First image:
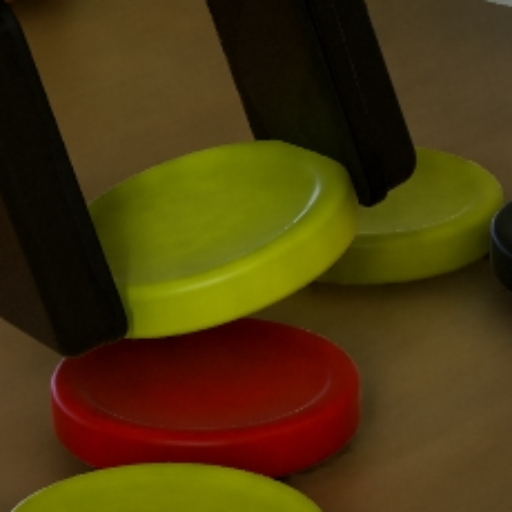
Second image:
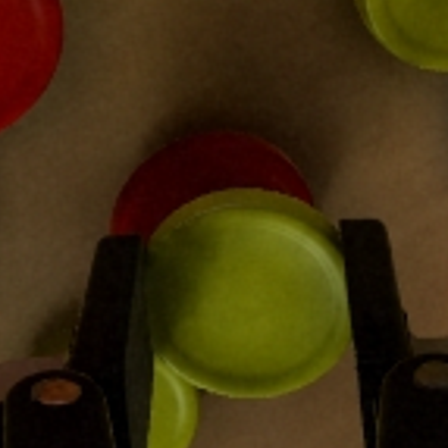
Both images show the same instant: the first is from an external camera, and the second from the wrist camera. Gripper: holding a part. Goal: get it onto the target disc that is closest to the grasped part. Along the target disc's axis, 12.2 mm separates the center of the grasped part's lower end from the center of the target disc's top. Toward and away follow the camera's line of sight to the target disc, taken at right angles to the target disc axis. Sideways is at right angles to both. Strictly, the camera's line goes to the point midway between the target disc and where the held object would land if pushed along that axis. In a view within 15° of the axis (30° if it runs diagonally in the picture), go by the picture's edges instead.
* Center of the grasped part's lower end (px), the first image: [211, 261]
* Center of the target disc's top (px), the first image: [205, 372]
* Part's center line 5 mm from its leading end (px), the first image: [196, 218]
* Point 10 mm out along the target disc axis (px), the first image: [202, 282]
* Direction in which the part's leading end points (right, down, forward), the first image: [0.32, 0.86, 0.39]
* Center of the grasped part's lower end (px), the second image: [247, 284]
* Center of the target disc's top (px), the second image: [218, 238]
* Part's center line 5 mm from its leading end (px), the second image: [247, 302]
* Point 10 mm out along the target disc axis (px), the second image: [236, 275]
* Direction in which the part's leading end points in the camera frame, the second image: [0.08, -0.32, 0.94]
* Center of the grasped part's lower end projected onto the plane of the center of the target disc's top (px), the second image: [224, 238]
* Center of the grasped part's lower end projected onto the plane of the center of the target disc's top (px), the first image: [214, 371]

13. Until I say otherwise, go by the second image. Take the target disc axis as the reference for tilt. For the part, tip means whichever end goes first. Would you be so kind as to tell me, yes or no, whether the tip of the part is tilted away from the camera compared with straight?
Yes

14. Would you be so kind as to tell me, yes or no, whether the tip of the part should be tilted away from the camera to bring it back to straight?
No

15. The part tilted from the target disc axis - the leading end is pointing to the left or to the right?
Right

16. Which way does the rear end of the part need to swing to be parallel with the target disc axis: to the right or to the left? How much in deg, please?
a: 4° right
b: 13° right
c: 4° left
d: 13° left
b

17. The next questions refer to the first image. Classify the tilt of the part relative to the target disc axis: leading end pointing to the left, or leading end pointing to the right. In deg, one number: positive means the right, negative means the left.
+16

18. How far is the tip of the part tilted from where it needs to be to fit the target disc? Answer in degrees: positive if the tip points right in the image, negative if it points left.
+16°
